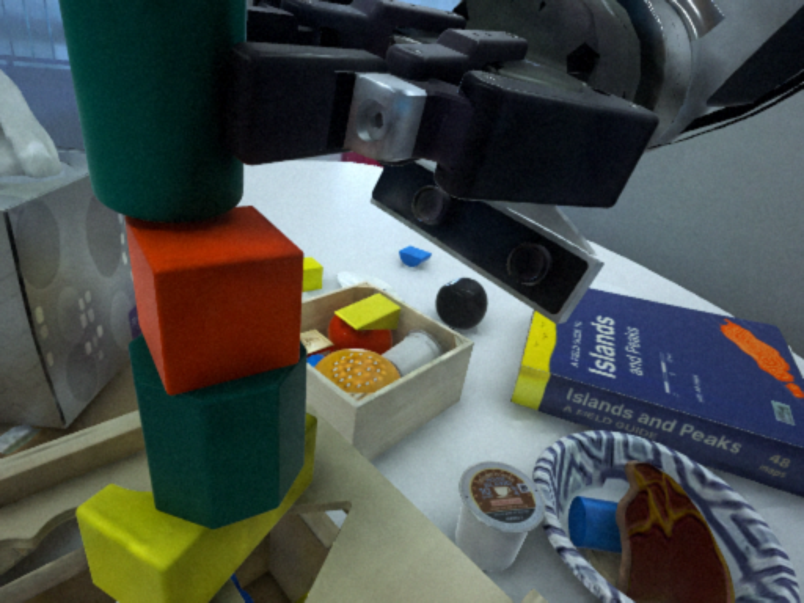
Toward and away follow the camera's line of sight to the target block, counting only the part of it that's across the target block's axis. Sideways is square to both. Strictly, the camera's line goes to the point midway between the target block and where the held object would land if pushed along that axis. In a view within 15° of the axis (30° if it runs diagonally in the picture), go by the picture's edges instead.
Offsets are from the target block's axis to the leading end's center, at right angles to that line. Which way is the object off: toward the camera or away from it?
Away from the camera, 15.3 mm.
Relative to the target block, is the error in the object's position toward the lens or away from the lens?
Away from the lens
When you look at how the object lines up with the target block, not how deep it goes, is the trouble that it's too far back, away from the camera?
Yes
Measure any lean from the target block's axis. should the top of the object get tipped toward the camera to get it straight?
no
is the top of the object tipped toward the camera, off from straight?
yes
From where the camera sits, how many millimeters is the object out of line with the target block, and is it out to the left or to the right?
7.6 mm, to the left
